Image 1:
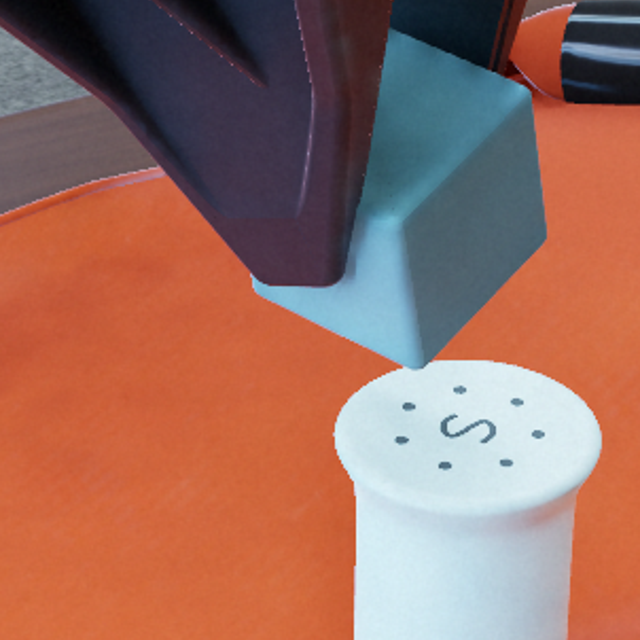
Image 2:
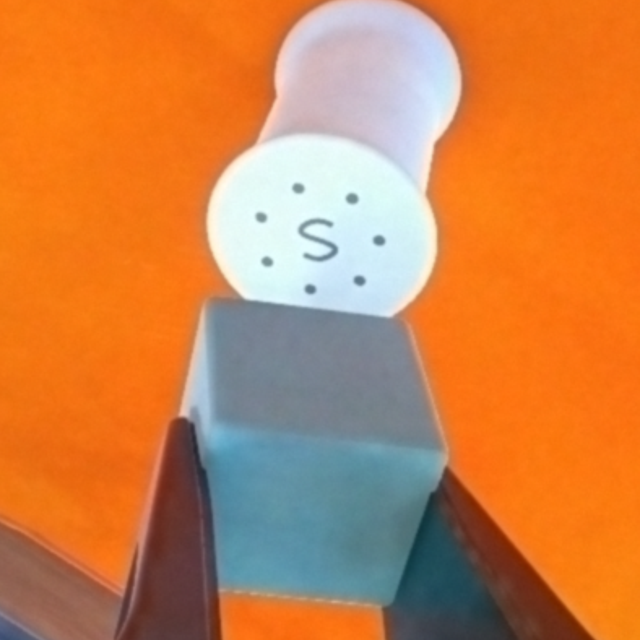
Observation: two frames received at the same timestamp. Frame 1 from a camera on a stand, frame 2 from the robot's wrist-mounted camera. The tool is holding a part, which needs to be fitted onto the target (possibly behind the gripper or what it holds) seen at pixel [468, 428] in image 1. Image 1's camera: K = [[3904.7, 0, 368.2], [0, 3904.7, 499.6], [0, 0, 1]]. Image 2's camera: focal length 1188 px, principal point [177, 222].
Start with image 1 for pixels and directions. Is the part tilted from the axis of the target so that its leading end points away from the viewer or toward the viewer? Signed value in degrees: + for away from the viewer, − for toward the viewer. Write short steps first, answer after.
If it were straight, the part would be seen about 58° from end-on
It's seen about 45° from end-on
Its back end leans 58 - 45 = 13° toward the viewer, so its leading end points away from the viewer
Answer: 13

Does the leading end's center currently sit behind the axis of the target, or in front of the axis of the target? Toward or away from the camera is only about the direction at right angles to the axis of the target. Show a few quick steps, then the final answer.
Image 1: leading end at [401, 268], target at [468, 428]
Image 2: leading end at [287, 381], target at [317, 240]
Let g be the gap along the axis, d the offset away from image 1's camera, and s the offset to the right in image 1
s ≈ -7.7 mm
In image 1 it looks 17.0 mm out along the axis: 0.83 g + 0.56 d + 0.01 s = 17.0
In image 2 it looks 1.3 mm across the axis (right is positive): -0.79 d - 0.61 s = 1.3
Solving: g = 17.7 mm, d = 4.3 mm
Answer: behind

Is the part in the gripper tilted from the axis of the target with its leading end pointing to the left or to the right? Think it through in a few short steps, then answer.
Leading end at [401, 268]
20 mm back along its center line: [380, 134]
If it were straight, that would be at [405, 105]
The difference has a component of 23.6 px to the left
At about 9.57 px/mm, that's 23.6 / 9.57 = 2.5 mm
Its back end leans asin(2.5 / 20) = 7° that way, so its leading end points to the right
Answer: right

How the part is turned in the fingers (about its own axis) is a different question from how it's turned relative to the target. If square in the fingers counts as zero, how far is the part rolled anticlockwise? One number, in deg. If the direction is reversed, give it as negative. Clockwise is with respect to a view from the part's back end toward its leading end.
-2

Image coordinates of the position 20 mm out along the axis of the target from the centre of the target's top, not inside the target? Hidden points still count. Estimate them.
[473, 273]

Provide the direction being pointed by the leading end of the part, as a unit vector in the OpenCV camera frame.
[0.12, 0.65, 0.75]

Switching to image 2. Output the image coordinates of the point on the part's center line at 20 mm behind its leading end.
[305, 505]

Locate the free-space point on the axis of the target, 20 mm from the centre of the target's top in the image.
[290, 333]

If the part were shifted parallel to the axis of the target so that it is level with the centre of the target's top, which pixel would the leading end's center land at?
[311, 297]

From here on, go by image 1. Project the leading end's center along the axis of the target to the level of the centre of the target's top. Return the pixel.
[398, 404]
